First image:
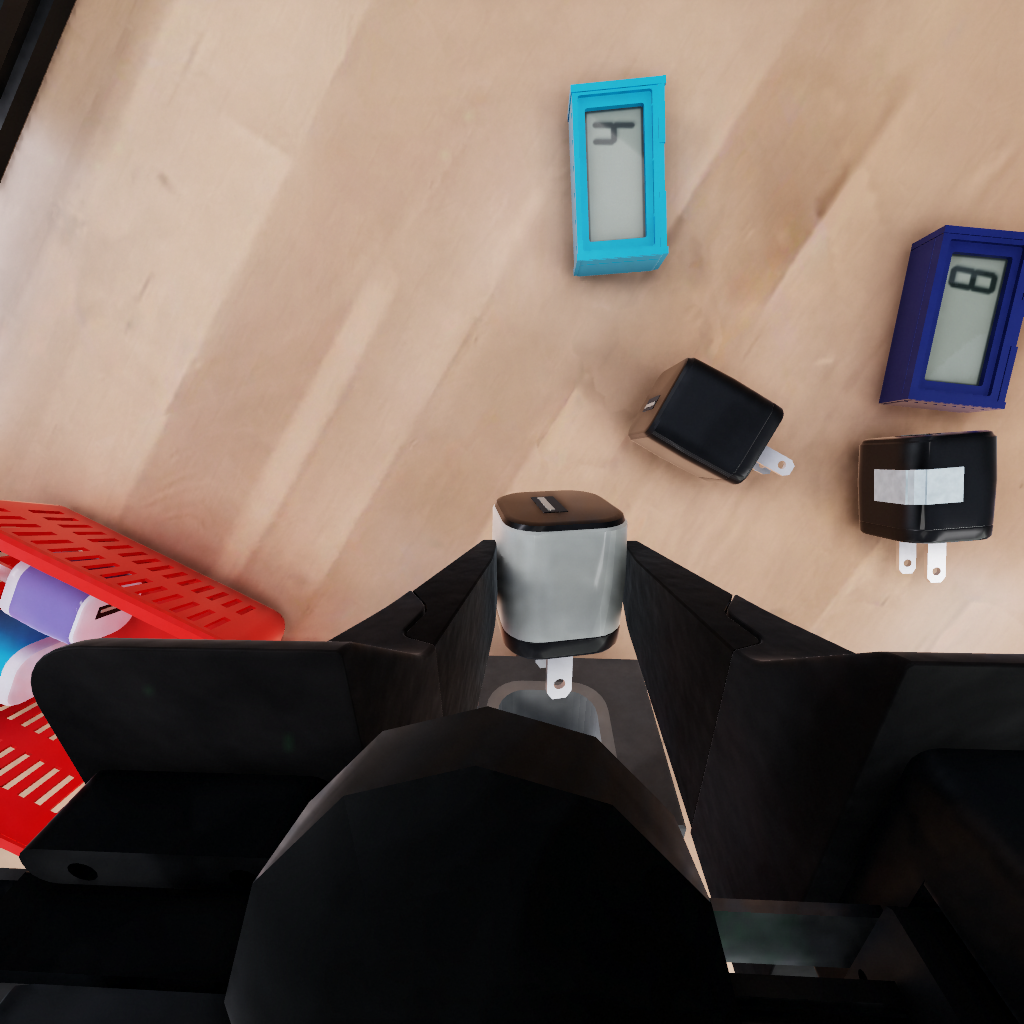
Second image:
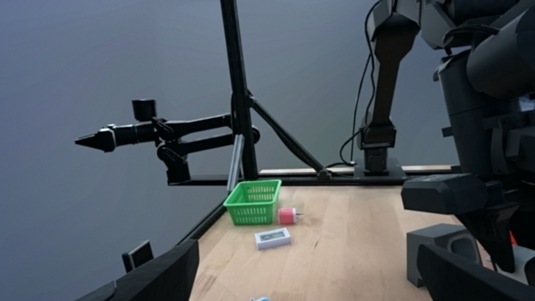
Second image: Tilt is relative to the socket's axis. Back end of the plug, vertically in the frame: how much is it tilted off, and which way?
9°, down
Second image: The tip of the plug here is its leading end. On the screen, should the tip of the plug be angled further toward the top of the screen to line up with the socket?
No
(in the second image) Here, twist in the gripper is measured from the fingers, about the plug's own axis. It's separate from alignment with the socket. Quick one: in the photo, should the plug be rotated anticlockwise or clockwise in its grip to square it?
It should be rotated clockwise in its grip.
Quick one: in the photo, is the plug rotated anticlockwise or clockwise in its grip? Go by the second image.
It's rotated anticlockwise in its grip.
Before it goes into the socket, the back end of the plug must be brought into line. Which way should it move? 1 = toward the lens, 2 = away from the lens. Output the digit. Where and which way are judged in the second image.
1
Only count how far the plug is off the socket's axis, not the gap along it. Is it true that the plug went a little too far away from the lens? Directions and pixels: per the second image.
No
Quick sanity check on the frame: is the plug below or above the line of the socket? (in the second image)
Above
